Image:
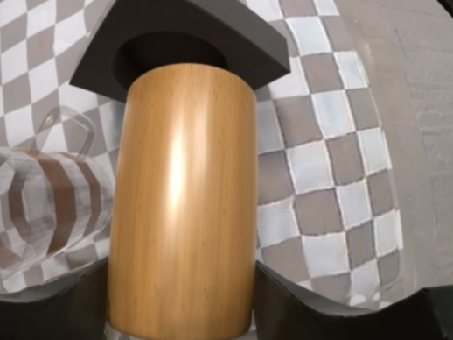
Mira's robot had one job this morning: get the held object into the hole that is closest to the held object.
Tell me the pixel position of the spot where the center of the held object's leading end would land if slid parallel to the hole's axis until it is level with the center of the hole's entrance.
(195, 70)
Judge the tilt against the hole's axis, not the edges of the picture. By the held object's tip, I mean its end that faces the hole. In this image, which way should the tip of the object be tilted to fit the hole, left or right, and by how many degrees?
Right, 1.7 degrees
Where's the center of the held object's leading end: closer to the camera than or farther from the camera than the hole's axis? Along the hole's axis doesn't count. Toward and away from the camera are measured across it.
closer
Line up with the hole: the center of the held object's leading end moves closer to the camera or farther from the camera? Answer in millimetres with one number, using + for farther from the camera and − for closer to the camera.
+5.6
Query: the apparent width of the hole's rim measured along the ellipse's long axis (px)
118 px
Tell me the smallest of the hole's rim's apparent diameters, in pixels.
74 px
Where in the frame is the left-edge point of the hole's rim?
(112, 70)
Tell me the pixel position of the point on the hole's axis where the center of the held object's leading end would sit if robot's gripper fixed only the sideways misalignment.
(166, 103)
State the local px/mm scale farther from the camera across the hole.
1.0
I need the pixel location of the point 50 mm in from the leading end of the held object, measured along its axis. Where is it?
(186, 185)
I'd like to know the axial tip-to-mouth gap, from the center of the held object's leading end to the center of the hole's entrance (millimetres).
22.6 mm
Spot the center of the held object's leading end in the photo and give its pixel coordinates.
(192, 100)
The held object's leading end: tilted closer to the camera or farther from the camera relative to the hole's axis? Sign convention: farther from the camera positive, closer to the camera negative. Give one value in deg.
-3.7
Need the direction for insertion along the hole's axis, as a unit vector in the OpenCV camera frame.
[0.08, -0.98, 0.17]
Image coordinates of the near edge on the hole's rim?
(173, 31)
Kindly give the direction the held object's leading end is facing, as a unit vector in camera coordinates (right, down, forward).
[0.06, -0.99, 0.11]
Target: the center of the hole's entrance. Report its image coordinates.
(170, 73)
